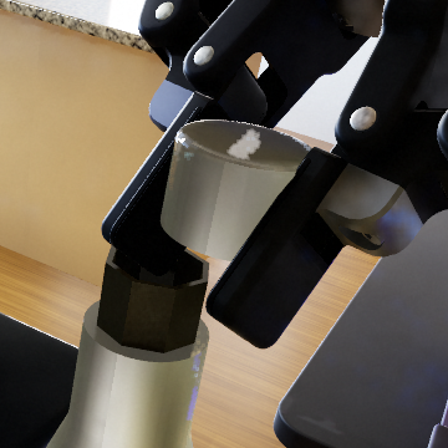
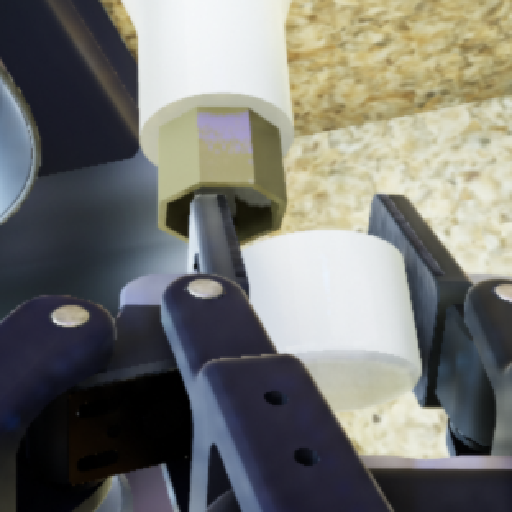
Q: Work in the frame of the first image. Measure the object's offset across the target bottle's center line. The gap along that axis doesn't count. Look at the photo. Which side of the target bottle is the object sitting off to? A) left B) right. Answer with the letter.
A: B
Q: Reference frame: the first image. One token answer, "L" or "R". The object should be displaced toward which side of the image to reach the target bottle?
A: L
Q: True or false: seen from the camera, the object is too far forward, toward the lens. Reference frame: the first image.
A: True
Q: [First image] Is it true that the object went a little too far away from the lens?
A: No
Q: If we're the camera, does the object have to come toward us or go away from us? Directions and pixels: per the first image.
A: away from us
